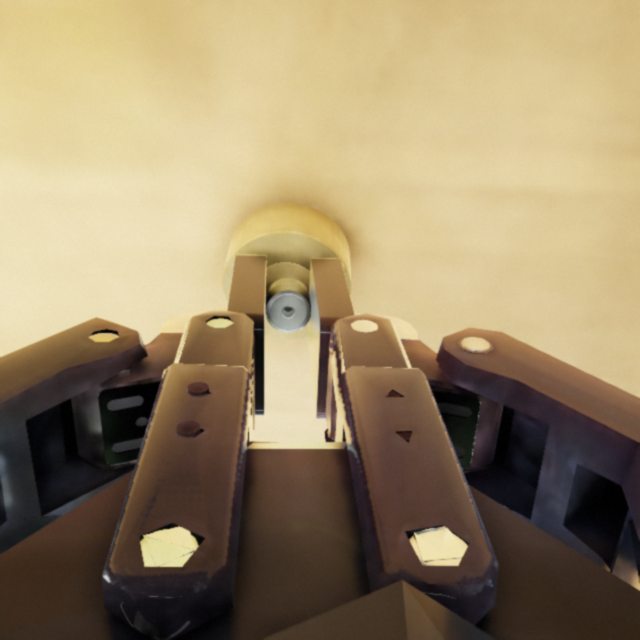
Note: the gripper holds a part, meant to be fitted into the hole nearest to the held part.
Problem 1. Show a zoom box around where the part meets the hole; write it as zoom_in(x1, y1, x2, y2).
zoom_in(240, 250, 360, 370)
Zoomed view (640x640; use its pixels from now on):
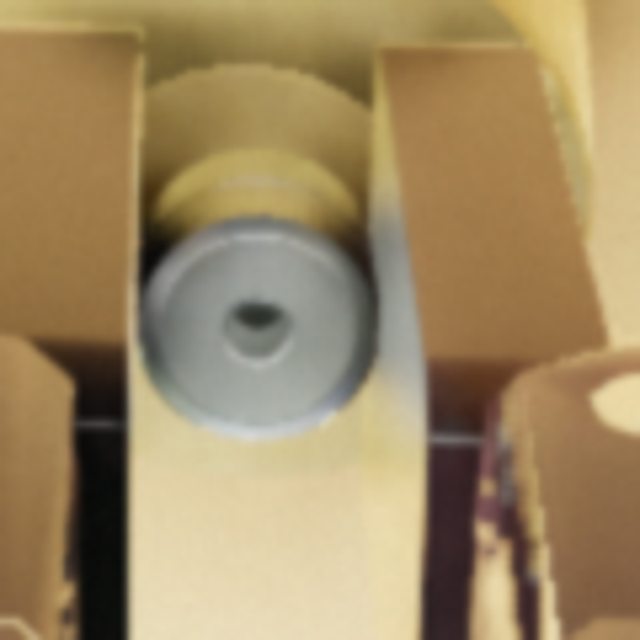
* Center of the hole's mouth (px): (248, 208)
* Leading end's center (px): (256, 259)
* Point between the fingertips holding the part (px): (254, 249)
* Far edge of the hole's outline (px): (236, 345)
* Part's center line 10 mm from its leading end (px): (257, 327)
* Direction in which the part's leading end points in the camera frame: [-0.05, -0.32, 0.95]
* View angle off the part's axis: 17 deg
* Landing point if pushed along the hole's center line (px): (260, 208)
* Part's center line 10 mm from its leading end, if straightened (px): (244, 391)
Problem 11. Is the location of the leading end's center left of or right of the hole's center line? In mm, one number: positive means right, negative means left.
+0.5
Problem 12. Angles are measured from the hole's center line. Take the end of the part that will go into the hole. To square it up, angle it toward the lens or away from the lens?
Toward the lens
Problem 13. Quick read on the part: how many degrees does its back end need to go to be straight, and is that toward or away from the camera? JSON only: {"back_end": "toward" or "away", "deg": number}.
{"back_end": "away", "deg": 17}
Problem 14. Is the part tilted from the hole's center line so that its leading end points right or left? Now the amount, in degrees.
Left, 2 deg
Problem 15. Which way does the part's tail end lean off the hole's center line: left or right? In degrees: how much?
Right, 2 deg
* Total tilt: 18 deg
